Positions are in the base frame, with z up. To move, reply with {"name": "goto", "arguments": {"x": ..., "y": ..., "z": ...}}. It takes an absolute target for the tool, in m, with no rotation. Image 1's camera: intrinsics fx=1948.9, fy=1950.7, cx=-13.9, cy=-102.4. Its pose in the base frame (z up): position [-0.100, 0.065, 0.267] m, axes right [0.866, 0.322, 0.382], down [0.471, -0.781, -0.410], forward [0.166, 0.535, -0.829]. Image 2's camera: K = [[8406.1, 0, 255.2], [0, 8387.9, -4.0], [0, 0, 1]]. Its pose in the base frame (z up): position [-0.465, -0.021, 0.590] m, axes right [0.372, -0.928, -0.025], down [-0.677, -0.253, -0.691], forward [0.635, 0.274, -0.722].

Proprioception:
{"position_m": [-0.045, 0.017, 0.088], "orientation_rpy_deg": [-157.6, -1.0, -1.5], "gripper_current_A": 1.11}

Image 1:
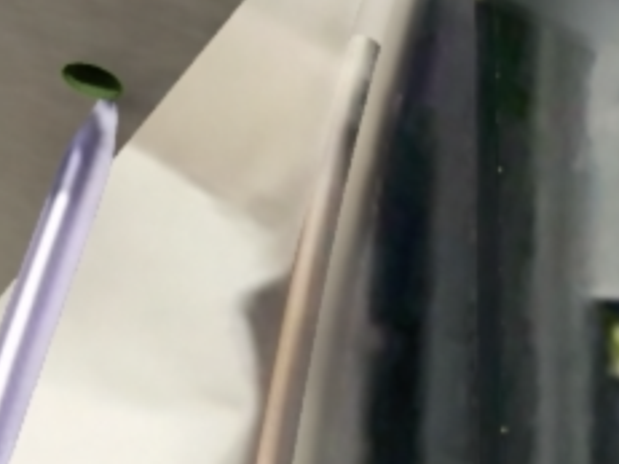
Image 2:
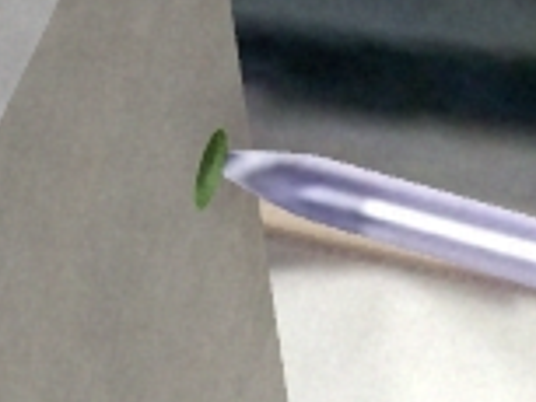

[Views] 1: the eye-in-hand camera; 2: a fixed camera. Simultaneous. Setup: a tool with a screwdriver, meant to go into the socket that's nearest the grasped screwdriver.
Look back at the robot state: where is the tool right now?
[-0.045, 0.017, 0.088]

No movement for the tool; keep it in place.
{"name": "goto", "arguments": {"x": -0.045, "y": 0.017, "z": 0.088}}

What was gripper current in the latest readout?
1.11 A

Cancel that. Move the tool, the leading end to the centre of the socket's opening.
{"name": "goto", "arguments": {"x": -0.048, "y": 0.017, "z": 0.091}}
